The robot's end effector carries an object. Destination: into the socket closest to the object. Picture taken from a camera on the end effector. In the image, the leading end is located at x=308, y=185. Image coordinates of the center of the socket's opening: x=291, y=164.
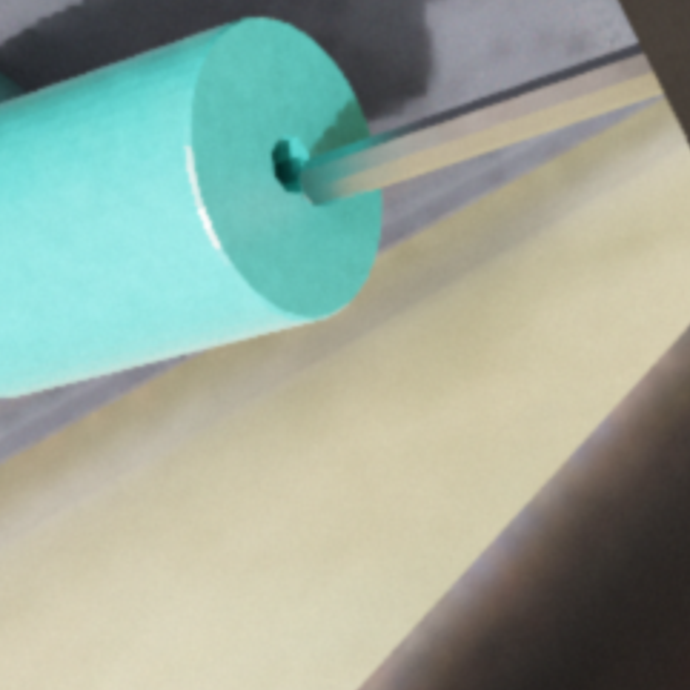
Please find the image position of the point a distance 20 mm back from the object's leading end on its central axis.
x=470, y=128
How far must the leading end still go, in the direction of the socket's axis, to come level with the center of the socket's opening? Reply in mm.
0 mm
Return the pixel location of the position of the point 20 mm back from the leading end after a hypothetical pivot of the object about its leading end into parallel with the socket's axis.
x=469, y=138
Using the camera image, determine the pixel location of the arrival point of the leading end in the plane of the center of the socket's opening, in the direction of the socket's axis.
x=308, y=185
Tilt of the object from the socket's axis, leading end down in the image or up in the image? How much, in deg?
2.3° down
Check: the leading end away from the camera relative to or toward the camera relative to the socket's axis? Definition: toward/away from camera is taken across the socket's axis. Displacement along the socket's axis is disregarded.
away
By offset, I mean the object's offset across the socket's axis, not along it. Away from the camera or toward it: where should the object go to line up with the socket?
Toward it
